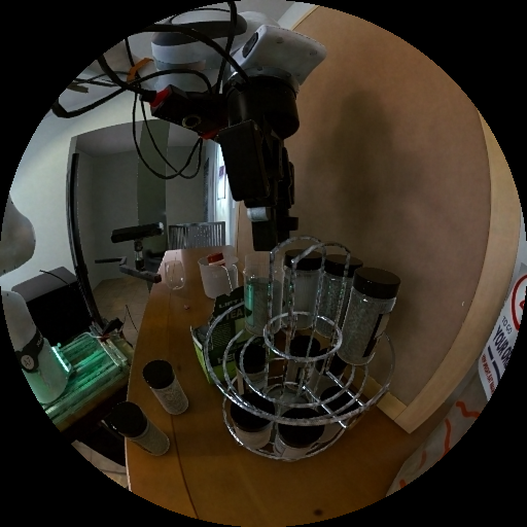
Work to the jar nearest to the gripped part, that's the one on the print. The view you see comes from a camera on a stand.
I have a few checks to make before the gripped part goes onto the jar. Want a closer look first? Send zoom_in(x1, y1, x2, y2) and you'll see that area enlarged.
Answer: zoom_in(210, 180, 340, 310)
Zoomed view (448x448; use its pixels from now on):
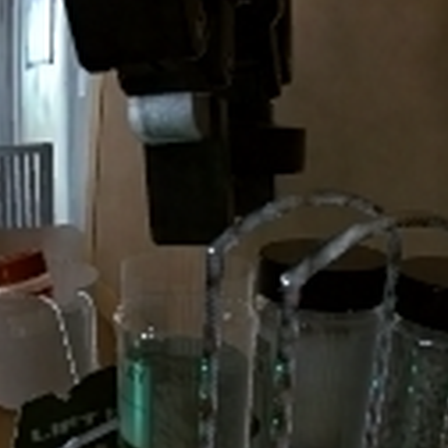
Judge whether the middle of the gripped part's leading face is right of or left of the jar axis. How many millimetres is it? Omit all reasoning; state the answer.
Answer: Right, 11.4 mm
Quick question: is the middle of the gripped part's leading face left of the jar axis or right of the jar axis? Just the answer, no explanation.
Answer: Right
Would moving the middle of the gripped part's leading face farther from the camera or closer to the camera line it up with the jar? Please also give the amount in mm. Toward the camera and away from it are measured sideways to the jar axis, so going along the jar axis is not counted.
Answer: Unclear from this view: somewhere between 10.0 mm closer and 4.0 mm farther. I'd look again from closer, or from another side.
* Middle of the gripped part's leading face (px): (228, 165)
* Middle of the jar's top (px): (186, 310)
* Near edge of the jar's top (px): (183, 336)
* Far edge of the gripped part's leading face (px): (226, 158)
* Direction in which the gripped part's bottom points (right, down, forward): [-0.03, 0.95, 0.30]
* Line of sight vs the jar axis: 71°
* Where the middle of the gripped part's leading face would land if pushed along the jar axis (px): (223, 311)
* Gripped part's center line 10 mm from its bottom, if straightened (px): (229, 131)
